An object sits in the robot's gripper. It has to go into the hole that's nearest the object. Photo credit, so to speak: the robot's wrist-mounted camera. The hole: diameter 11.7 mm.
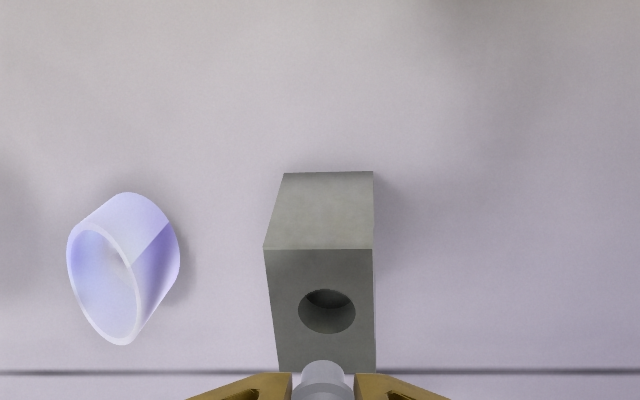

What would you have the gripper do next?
Tilt the object's back end 4 degrees left and 4 degrees away from the camera, pivoting on its leading end. Move the object 3.0 mm away from the camera. Then guide it straight in.
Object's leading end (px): [322, 376]
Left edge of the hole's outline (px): [297, 309]
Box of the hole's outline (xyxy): [297, 289, 355, 333]
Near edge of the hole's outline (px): [328, 289]
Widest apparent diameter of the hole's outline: 58 px
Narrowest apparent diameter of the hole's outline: 44 px
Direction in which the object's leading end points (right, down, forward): [0.01, -0.44, 0.90]
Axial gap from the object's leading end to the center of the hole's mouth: 20.1 mm
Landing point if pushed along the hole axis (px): [330, 300]
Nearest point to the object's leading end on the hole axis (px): [318, 389]
